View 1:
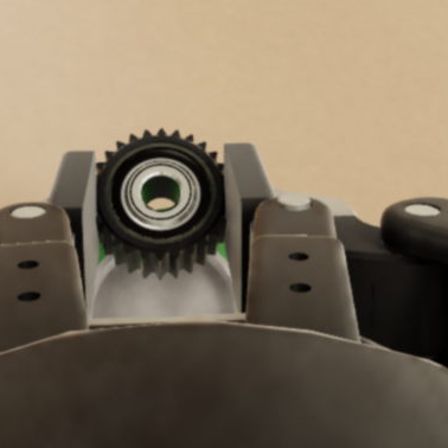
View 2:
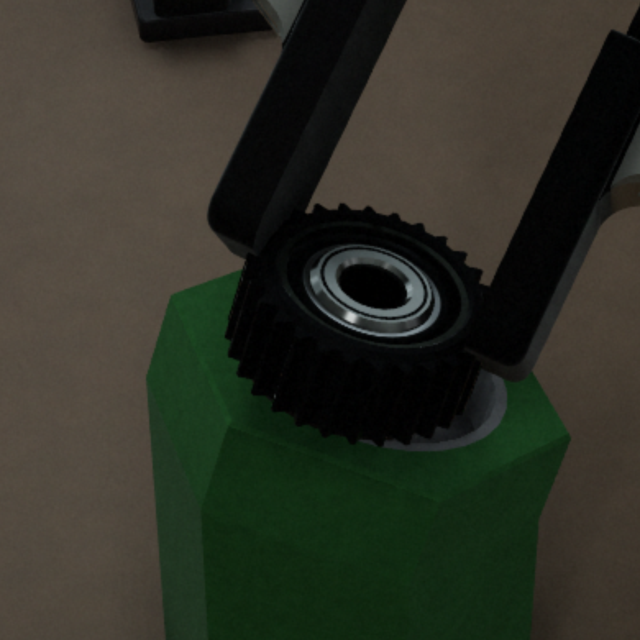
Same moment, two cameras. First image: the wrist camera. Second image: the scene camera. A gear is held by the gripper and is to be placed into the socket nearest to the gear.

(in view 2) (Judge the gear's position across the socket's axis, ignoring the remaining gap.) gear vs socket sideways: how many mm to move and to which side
2.7 mm, right
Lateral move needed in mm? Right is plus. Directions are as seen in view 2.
2.7 mm
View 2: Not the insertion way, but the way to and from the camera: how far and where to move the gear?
17.5 mm farther from the camera
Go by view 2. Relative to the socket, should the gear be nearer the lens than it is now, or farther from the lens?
Farther
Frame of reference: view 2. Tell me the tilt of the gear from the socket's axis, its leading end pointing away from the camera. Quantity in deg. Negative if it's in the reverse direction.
7
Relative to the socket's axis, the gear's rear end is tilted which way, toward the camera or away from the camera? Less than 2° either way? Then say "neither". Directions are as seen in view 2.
toward
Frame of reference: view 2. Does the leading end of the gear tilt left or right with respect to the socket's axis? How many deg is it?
0°
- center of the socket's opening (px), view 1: (164, 309)
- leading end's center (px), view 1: (161, 215)
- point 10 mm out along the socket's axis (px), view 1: (164, 299)
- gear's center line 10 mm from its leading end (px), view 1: (160, 195)
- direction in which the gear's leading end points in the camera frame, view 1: [-0.06, 0.46, 0.89]
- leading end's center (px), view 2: (347, 363)
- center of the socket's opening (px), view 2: (371, 362)
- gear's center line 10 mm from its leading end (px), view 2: (369, 296)
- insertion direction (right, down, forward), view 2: [-0.27, 0.82, 0.50]
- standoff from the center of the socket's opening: 9.7 mm
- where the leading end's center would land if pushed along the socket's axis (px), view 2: (323, 431)
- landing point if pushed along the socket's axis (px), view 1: (160, 228)
